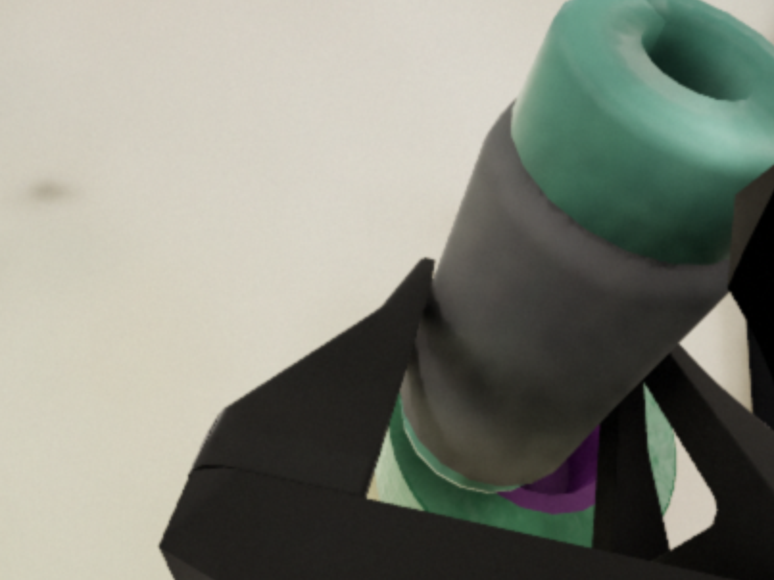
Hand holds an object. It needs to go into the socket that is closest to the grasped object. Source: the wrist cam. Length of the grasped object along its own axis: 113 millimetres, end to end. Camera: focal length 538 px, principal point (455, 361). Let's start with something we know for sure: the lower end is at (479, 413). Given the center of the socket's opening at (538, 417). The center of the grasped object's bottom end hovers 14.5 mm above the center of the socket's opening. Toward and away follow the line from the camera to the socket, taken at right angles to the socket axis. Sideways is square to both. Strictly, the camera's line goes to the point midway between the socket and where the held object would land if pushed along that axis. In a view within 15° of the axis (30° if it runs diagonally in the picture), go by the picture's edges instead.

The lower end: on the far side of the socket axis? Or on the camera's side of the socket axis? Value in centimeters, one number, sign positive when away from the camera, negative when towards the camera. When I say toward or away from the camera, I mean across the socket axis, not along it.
-2.02
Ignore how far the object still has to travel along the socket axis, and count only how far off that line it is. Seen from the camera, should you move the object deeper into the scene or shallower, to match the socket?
Deeper
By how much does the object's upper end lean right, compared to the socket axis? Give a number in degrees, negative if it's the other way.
0.8
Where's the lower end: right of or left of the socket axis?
Left
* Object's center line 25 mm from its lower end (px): (503, 374)
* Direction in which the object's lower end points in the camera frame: [-0.21, 0.49, 0.84]
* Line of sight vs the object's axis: 28.7 degrees
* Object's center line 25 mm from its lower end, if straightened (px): (502, 373)
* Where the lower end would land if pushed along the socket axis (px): (468, 432)
